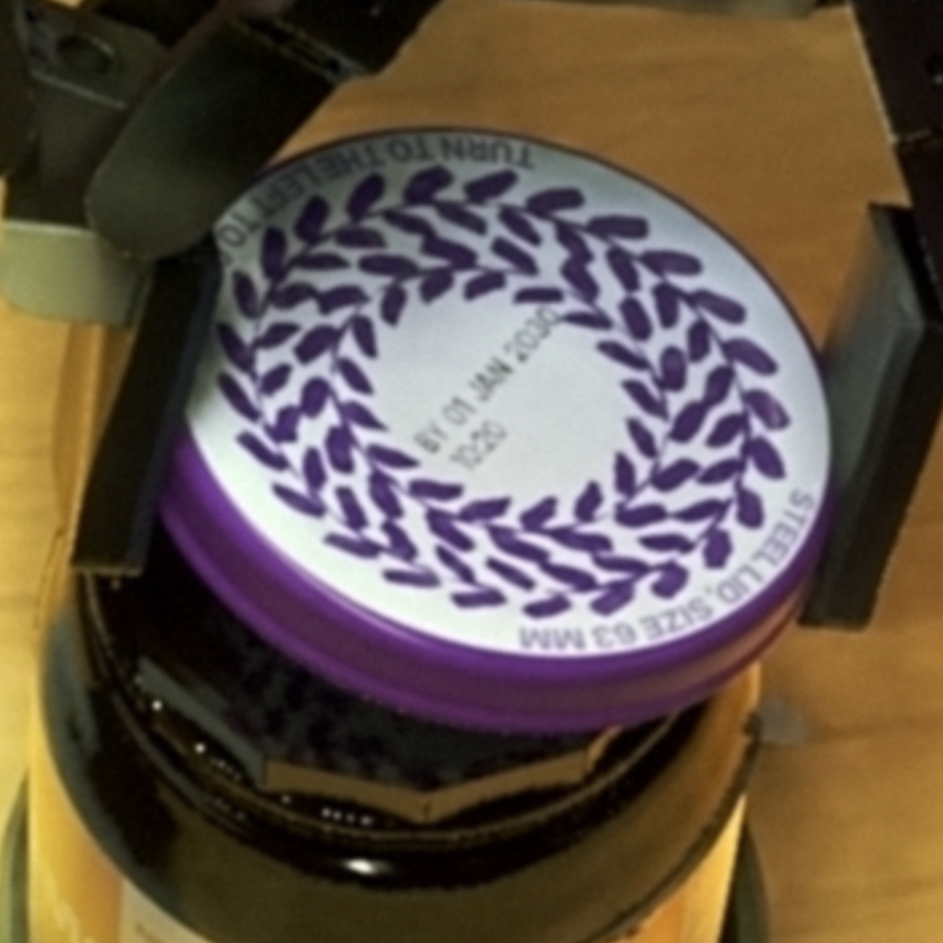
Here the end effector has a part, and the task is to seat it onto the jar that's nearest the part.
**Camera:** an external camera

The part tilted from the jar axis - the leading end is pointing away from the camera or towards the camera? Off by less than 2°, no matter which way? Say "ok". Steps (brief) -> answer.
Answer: If it were straight, the part would be seen about 27° from end-on
It's seen about 42° from end-on
Its back end leans 42 - 27 = 15° away from the camera, so its leading end points towards the camera
=> Towards
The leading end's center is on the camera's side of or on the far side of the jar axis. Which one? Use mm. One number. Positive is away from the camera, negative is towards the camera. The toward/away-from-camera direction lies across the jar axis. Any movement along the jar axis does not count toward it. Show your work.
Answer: Leading end at (480, 450), jar at (412, 503)
Gap along the axis ≈ 14.5 mm
Pushed straight on, it lands at (472, 519)
Its miss has a component of 10.1 px towards the camera
Scale that way ≈ 9.51 px/mm
Offset = 10.1 / 9.51 = 1.1 mm
=> -1.1
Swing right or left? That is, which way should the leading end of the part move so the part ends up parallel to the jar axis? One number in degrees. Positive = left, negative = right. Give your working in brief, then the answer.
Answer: Leading end at (480, 450)
10 mm back along its center line: (505, 382)
If it were straight, that would be at (485, 401)
The difference has a component of 17.7 px right
At about 10.93 px/mm, that's 17.7 / 10.93 = 1.6 mm
Its back end leans asin(1.6 / 10) = 9° that way, so its leading end points left
=> -9
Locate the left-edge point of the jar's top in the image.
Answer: (96, 470)
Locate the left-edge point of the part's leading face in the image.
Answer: (131, 376)
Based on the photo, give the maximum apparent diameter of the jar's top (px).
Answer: 632 px
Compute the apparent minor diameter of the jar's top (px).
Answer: 556 px
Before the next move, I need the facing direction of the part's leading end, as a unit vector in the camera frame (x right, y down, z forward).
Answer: [-0.21, 0.63, 0.75]
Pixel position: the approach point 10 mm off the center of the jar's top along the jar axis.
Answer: (416, 455)
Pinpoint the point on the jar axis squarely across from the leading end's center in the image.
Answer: (419, 433)
